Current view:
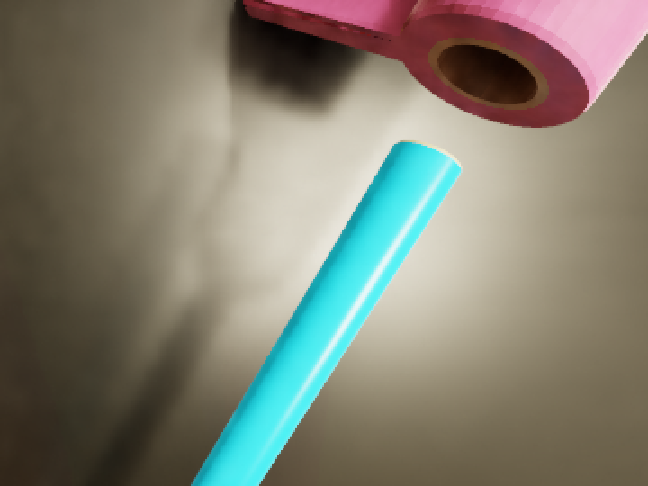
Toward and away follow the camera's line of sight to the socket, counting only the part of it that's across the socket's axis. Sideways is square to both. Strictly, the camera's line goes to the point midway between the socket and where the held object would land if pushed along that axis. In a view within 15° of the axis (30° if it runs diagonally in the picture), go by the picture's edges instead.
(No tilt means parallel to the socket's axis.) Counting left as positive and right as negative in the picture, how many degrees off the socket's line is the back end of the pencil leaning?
-2.9°
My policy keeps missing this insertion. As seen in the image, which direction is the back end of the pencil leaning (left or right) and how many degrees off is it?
Right, 2.9 degrees
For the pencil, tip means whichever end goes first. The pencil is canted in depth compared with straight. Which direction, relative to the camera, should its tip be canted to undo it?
Toward the camera
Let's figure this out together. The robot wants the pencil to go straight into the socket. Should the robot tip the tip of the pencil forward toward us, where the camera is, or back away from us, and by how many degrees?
Forward toward us, 2.1 degrees.
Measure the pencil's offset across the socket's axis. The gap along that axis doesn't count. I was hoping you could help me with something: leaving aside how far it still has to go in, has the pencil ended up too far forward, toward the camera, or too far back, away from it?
forward
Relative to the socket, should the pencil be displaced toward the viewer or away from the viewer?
Away from the viewer
